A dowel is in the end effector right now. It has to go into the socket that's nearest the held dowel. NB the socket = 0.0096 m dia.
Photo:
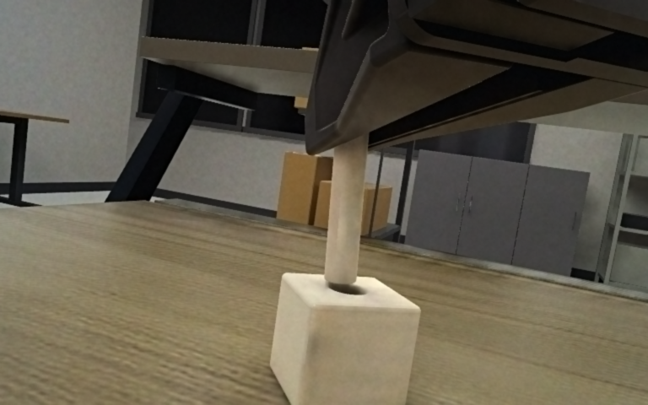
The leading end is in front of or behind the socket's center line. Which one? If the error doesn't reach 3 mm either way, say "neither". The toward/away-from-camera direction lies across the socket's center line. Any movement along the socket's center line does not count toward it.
neither
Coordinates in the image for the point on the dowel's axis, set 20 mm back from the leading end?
[346, 208]
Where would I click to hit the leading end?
[340, 280]
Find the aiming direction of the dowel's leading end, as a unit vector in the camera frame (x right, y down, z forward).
[-0.08, 0.99, 0.13]
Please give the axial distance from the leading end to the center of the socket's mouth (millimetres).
1.5
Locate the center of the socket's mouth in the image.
[348, 288]
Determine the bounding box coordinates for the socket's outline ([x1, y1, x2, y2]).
[329, 282, 366, 294]
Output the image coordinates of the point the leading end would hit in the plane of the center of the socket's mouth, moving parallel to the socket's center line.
[339, 285]
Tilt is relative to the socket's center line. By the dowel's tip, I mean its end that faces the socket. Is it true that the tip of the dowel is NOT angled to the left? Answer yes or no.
yes
